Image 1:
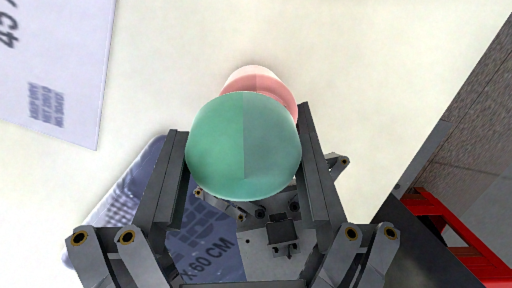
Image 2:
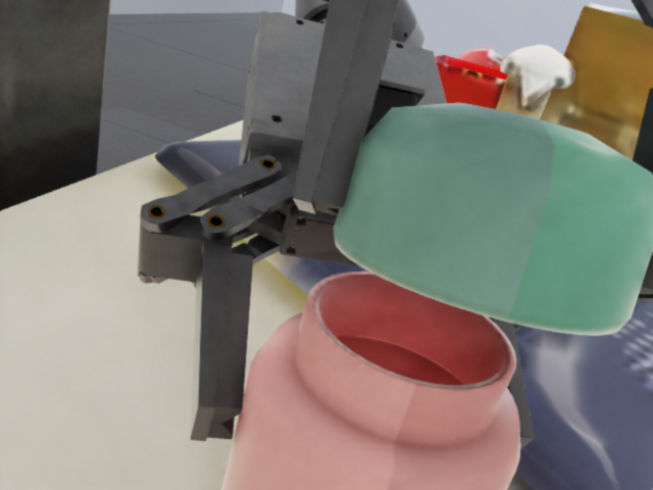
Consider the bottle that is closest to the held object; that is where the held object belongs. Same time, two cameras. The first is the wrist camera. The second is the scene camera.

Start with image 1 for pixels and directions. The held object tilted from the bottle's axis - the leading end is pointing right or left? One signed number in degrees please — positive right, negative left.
-0.3
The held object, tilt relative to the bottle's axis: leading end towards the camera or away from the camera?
towards
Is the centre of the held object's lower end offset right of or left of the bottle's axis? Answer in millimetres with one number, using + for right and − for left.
-10.3
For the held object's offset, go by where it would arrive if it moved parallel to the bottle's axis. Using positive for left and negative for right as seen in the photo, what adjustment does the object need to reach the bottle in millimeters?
-10.3 mm
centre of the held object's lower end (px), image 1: (244, 136)
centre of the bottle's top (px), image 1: (257, 127)
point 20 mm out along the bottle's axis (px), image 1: (258, 137)
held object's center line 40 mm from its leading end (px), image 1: (244, 177)
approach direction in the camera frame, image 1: [-0.04, -0.44, 0.90]
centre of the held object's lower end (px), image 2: (472, 275)
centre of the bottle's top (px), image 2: (411, 323)
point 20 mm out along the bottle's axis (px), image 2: (435, 258)
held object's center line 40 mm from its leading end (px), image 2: (522, 118)
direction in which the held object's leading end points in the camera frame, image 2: [-0.24, 0.94, 0.22]
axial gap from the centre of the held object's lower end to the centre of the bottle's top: 18.3 mm
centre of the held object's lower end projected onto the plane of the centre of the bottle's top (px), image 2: (449, 333)
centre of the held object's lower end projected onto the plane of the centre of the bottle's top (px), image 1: (244, 127)
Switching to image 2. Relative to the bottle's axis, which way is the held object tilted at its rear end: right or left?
left
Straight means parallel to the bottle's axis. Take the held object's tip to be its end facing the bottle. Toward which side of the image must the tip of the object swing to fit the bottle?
Left
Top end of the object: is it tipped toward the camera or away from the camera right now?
away
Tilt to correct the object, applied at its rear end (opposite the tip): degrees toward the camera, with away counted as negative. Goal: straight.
11.9°
